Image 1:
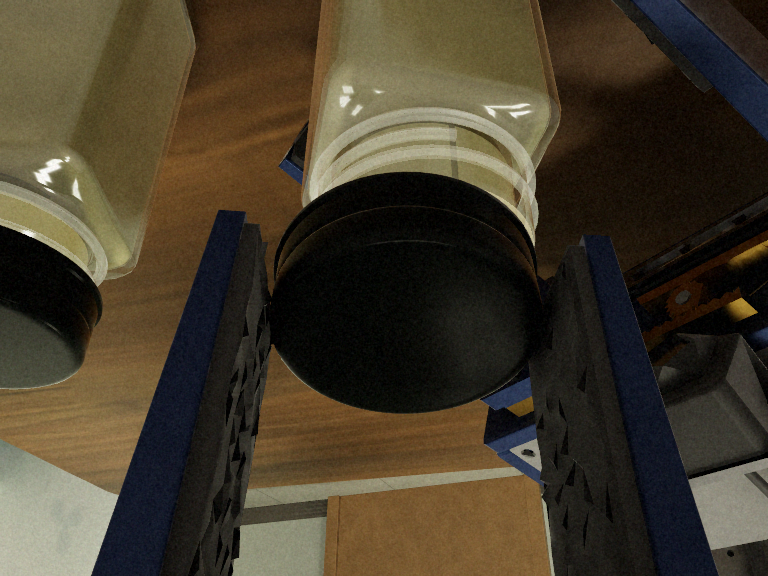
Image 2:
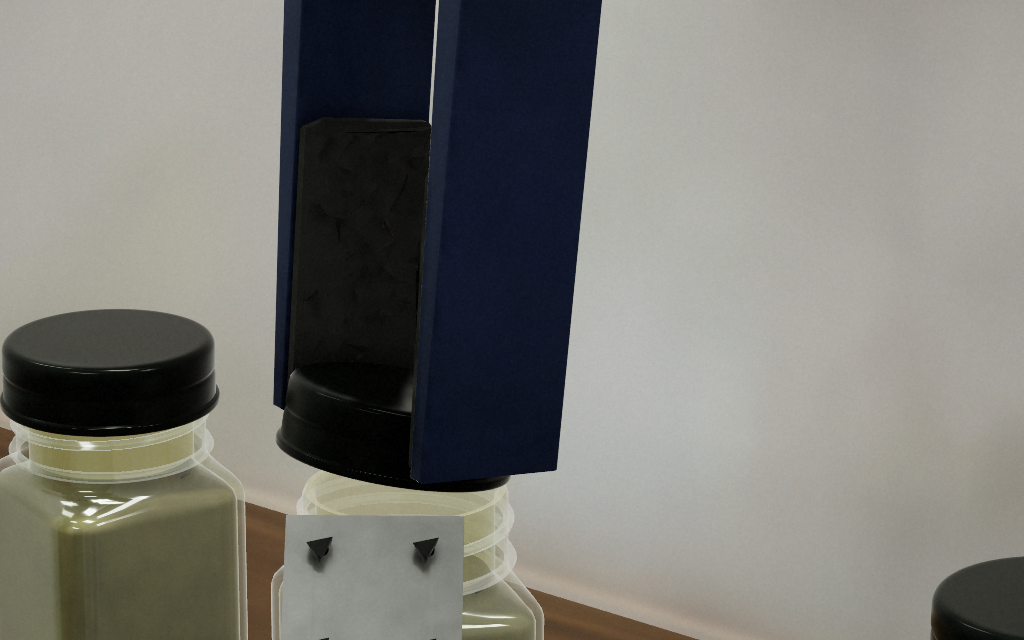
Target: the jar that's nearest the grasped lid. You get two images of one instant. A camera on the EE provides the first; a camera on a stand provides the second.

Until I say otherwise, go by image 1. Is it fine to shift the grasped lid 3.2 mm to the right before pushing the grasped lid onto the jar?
No. Tilt the grasped lid's rear end 12° further from the camera, pivoting on its leading end. Then make that move, and guide it straight on.
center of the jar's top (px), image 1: x=423, y=255
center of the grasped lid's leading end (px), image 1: x=404, y=278
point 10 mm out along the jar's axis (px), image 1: x=425, y=307
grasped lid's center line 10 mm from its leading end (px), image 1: x=405, y=325
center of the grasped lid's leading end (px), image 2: x=392, y=459
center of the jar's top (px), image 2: x=405, y=487
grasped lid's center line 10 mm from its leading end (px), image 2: x=402, y=404
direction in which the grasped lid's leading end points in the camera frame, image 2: [-0.17, 0.97, 0.18]
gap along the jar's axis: 4.3 mm
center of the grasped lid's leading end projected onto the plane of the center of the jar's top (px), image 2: x=392, y=483
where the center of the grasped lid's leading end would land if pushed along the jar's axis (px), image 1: x=404, y=257
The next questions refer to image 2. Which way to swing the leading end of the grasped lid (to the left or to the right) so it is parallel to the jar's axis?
right
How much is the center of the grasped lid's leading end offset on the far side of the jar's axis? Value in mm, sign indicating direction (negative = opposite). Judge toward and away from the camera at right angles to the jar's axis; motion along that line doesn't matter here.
2.4
